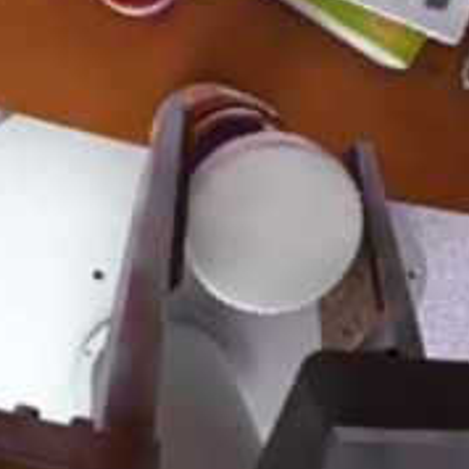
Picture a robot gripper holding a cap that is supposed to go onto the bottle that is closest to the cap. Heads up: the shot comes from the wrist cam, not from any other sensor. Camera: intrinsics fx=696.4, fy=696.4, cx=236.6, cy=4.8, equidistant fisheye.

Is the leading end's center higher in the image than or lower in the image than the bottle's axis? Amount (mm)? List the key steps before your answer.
Leading end at [266, 216], bottle at [241, 172]
Gap along the axis ≈ 30.5 mm
Pushed straight on, it lands at [238, 186]
Its miss has a component of 13.8 px down in the image
Scale that way ≈ 3.82 px/mm
Offset = 13.8 / 3.82 = 3.6 mm
Answer: lower, 3.6 mm
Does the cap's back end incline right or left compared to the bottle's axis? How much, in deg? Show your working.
Leading end at [266, 216]
10 mm back along its center line: [276, 230]
If it were straight, that would be at [277, 228]
The difference has a component of 1.1 px left
At about 4.9 px/mm, that's 1.1 / 4.9 = 0.2 mm
Its back end leans asin(0.2 / 10) = 1° that way, so its leading end points right
Answer: left, 1 degree
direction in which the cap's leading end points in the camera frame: [-0.17, 0.01, 0.99]
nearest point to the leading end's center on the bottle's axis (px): [270, 199]
